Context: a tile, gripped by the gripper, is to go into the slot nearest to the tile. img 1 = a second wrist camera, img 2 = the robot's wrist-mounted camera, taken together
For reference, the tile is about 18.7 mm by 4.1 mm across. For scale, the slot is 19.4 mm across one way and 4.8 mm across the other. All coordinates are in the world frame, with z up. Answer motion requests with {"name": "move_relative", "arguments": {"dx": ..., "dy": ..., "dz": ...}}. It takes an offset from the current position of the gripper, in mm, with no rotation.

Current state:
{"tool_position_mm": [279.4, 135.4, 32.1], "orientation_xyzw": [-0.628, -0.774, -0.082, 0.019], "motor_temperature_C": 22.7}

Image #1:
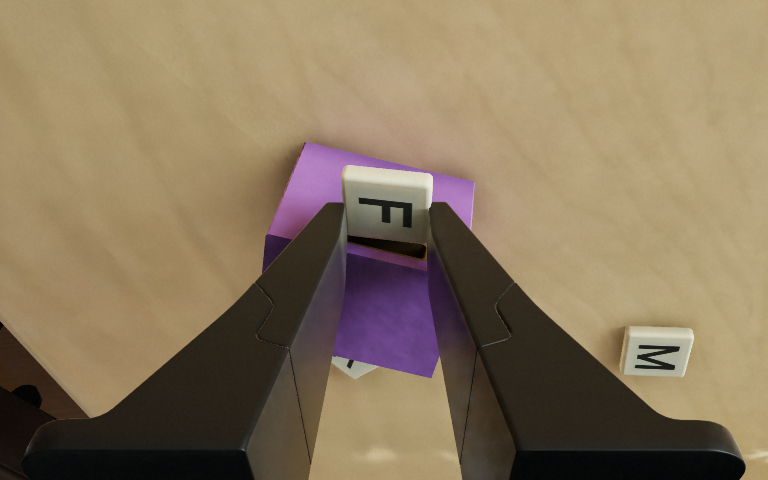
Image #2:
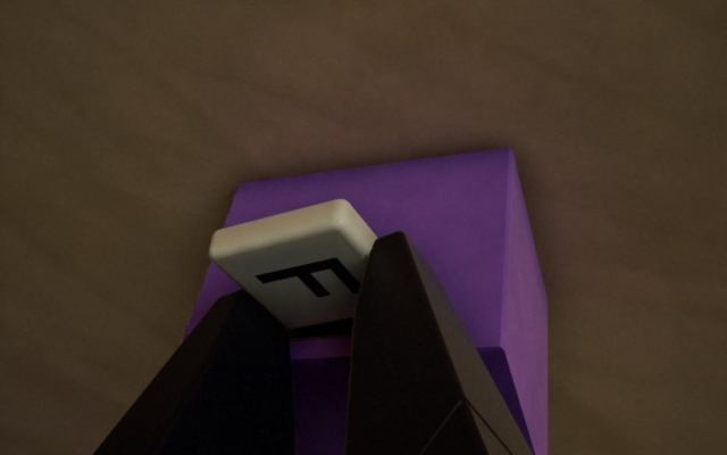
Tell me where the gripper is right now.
[279.4, 135.4, 32.1]
